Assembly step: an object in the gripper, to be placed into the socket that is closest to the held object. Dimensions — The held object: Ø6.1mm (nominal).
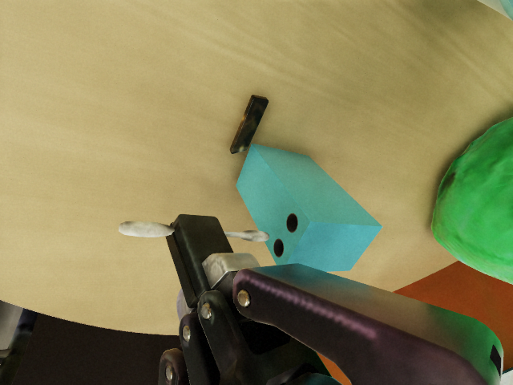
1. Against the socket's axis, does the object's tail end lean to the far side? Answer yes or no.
No
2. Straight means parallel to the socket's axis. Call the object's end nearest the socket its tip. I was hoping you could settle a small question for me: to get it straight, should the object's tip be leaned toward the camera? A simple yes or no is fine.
Yes
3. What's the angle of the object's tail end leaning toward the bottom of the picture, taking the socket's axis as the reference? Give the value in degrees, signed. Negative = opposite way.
-1
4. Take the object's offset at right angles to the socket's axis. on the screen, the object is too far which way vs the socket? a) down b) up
b
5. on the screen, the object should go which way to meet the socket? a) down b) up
a
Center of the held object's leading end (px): x=268, y=236
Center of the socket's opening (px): x=278, y=247
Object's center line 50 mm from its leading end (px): x=192, y=232
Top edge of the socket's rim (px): x=278, y=239
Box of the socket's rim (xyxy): [274, 239, 283, 256]
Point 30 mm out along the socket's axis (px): x=231, y=247
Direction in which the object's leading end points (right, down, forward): [0.72, 0.16, 0.68]
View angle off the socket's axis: 56 degrees
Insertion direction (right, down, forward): [0.87, 0.11, 0.48]
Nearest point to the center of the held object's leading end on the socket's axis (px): x=269, y=247
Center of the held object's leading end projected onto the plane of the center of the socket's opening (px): x=277, y=237
